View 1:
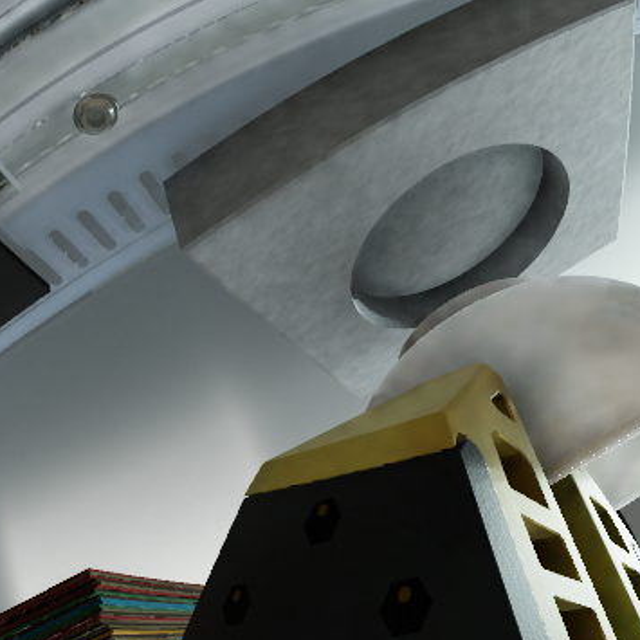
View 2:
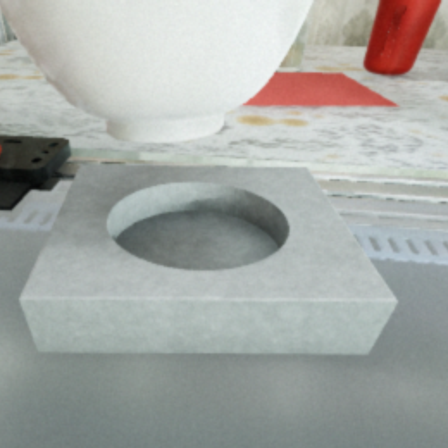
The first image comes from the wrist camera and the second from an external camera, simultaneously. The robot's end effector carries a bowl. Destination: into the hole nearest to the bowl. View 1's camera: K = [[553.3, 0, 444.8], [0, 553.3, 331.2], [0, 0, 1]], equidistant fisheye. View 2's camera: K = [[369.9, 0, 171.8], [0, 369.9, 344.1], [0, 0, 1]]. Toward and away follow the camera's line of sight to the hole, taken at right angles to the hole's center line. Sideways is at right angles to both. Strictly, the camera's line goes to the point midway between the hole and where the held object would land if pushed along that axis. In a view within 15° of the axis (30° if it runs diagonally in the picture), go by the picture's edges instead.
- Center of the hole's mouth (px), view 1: (467, 246)
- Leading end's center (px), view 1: (475, 336)
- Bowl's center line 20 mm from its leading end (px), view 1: (508, 392)
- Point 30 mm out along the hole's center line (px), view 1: (515, 311)
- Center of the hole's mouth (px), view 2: (197, 218)
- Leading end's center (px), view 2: (164, 127)
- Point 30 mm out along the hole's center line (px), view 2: (201, 151)
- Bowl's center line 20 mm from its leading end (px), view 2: (161, 70)
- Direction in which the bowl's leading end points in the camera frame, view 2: [0.04, 0.74, 0.67]
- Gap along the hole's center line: 35 mm
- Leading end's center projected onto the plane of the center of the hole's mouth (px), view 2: (165, 207)
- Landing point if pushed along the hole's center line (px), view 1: (419, 252)

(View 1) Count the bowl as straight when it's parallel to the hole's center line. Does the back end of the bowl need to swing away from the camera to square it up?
Yes

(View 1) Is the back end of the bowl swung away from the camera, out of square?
No

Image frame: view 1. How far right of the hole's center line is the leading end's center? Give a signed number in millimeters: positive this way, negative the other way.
-14

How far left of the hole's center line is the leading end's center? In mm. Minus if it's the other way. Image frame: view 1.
14

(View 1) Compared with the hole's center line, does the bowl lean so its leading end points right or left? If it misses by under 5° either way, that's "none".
none

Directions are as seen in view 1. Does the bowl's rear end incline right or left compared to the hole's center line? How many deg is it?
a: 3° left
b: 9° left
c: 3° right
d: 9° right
a

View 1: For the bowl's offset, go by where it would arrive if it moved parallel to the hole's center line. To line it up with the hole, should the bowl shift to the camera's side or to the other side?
the other side

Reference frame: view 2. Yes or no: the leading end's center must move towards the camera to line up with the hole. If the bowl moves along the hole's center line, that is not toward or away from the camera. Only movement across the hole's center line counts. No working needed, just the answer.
Yes

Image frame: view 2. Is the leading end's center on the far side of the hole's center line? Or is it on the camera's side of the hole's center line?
Far side
